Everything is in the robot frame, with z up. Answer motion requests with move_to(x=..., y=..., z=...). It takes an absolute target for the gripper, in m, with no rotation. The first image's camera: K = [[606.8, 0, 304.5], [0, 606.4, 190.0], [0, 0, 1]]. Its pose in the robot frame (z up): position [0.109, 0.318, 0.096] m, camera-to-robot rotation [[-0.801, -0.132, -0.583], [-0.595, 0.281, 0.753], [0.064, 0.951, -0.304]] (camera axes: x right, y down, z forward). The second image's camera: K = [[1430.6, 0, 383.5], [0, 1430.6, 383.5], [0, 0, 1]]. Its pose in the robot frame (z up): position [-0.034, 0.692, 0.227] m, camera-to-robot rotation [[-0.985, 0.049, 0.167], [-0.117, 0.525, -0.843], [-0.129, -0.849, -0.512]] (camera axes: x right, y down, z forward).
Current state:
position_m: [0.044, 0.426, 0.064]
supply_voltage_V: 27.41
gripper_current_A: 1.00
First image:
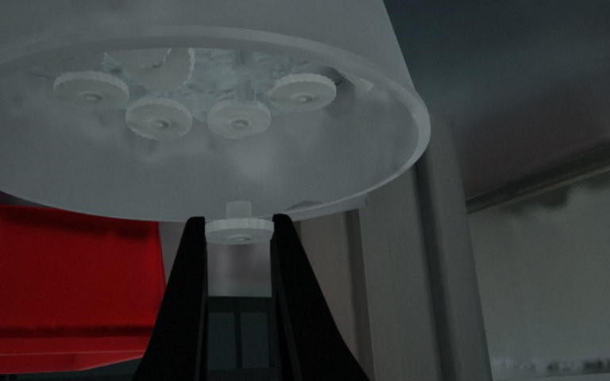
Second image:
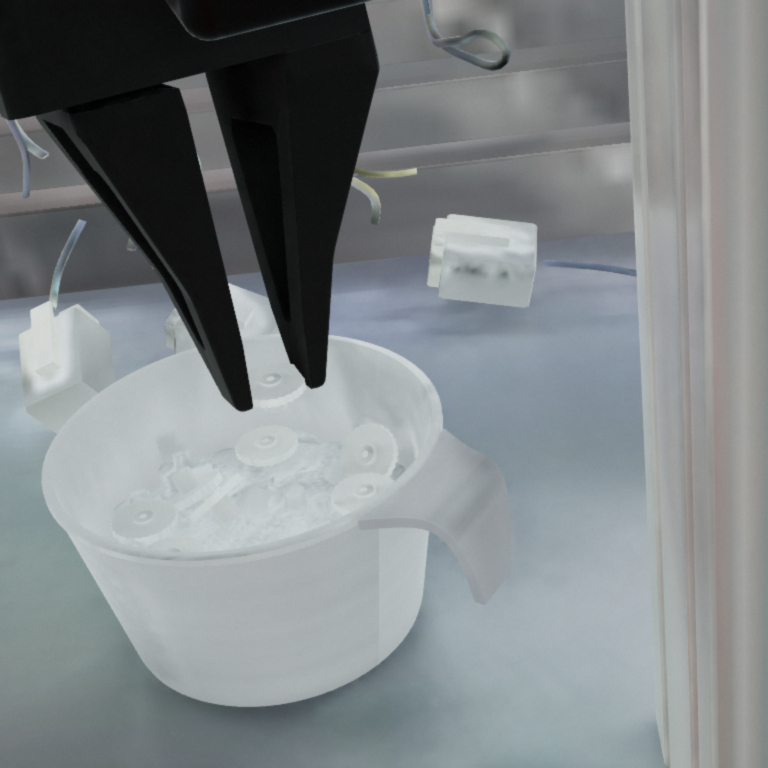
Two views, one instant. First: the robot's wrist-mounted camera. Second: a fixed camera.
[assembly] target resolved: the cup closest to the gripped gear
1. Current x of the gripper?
0.044 m
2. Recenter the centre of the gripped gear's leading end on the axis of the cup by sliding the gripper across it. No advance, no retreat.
move_to(x=0.054, y=0.425, z=0.064)
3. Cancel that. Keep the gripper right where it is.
move_to(x=0.044, y=0.426, z=0.064)
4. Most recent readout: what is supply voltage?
27.41 V
